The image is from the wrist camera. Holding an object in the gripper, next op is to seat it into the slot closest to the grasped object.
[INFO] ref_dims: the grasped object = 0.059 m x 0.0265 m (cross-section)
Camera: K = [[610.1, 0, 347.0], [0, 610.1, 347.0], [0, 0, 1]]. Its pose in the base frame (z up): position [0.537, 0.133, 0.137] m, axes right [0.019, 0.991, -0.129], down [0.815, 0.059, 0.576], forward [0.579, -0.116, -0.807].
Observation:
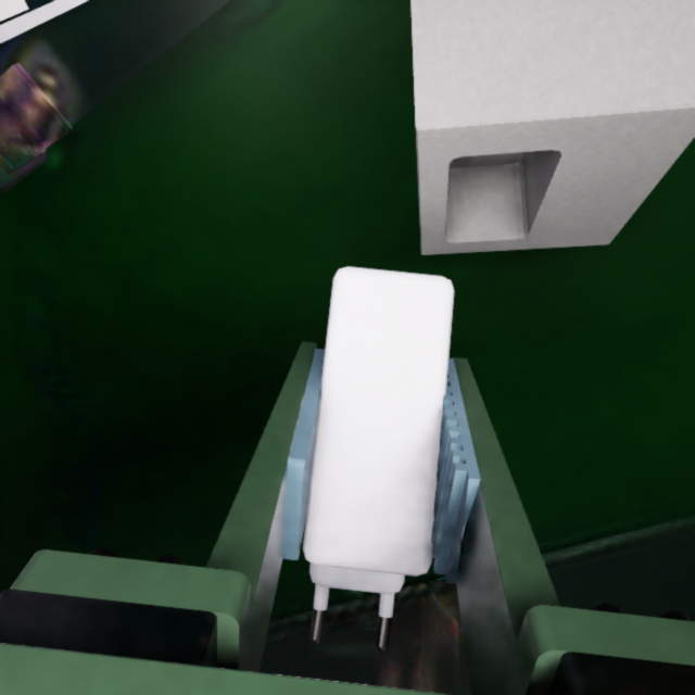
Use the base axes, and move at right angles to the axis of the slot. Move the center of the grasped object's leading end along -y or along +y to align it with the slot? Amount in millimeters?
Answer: +y, 32 mm
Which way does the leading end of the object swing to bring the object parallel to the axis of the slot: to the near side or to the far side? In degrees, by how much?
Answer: far side, 1°
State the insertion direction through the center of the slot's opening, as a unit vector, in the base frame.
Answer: [-0.69, -0.09, -0.72]
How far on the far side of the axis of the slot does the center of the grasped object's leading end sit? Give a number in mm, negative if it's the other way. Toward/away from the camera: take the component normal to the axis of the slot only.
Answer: -22
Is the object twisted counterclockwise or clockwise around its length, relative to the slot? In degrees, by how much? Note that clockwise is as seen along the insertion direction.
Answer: clockwise, 8°
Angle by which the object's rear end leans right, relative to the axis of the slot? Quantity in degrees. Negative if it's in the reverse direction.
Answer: -7
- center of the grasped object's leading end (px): [387, 298]
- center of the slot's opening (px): [494, 204]
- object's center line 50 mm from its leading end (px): [367, 493]
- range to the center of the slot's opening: 19.2 cm
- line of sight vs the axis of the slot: 66°
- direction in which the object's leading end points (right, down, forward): [0.11, -0.98, 0.15]
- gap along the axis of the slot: 33 mm
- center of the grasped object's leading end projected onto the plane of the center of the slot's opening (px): [384, 180]
